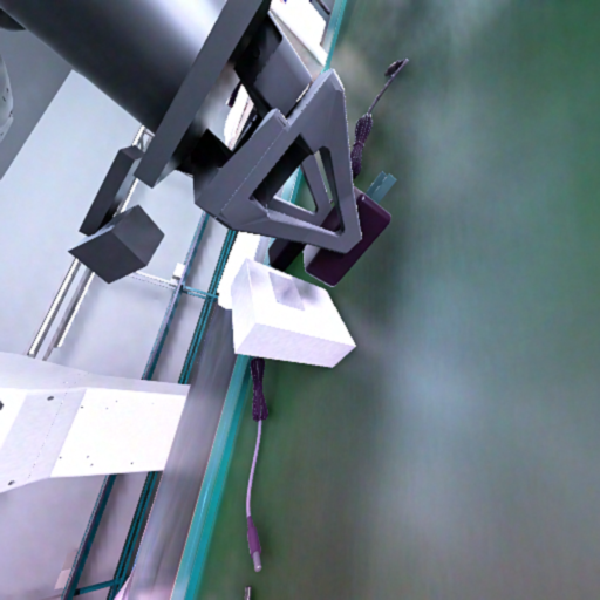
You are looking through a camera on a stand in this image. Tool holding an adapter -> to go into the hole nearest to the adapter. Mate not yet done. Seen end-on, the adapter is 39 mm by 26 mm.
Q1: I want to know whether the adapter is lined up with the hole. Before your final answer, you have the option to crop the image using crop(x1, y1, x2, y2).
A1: crop(220, 120, 430, 330)
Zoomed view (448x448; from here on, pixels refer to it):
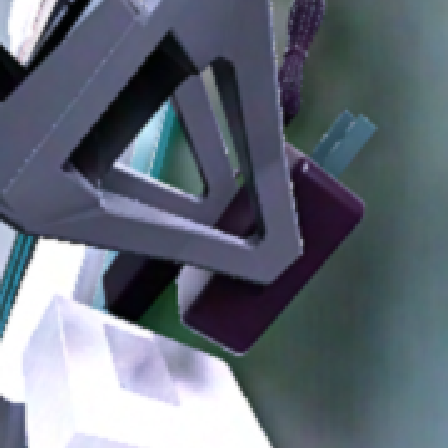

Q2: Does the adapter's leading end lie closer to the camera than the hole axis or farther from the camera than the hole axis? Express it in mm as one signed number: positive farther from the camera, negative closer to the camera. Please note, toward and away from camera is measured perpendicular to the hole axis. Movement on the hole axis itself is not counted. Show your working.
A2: Leading end at [205, 319], hole at [140, 363]
Gap along the axis ≈ 27.4 mm
Pushed straight in, it lands at [163, 372]
Its miss has a component of 6.2 px farther from the camera
Scale that way ≈ 1.19 px/mm
Offset = 6.2 / 1.19 = 5.2 mm
=> 5.2

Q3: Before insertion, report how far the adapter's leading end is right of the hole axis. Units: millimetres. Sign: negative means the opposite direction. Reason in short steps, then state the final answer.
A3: Leading end at [205, 319], hole at [140, 363]
Gap along the axis ≈ 27.4 mm
Pushed straight in, it lands at [163, 372]
Its miss has a component of 24.0 px right
Scale that way ≈ 2.62 px/mm
Offset = 24.0 / 2.62 = 9.2 mm
=> 9.2

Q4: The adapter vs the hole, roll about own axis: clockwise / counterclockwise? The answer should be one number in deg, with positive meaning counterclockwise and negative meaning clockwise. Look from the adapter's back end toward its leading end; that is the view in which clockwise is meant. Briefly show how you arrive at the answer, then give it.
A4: Across its leading end, its midline runs from [176, 301] to [232, 335]
Matched to the hole, that would run from [177, 306] to [230, 330]
So it's rolled about 16° clockwise
=> -16

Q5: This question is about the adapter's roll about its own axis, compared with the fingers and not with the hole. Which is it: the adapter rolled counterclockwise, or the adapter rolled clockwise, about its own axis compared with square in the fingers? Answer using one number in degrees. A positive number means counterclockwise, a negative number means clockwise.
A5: -12

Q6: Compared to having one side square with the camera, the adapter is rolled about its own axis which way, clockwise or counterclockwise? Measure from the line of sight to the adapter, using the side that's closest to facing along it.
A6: counterclockwise
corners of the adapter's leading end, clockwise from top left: [174, 281], [226, 313], [239, 360], [178, 325]
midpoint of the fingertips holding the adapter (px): [254, 244]
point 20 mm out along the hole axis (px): [170, 323]
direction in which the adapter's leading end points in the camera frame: [-0.55, 0.69, 0.47]
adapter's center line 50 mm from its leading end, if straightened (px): [298, 197]
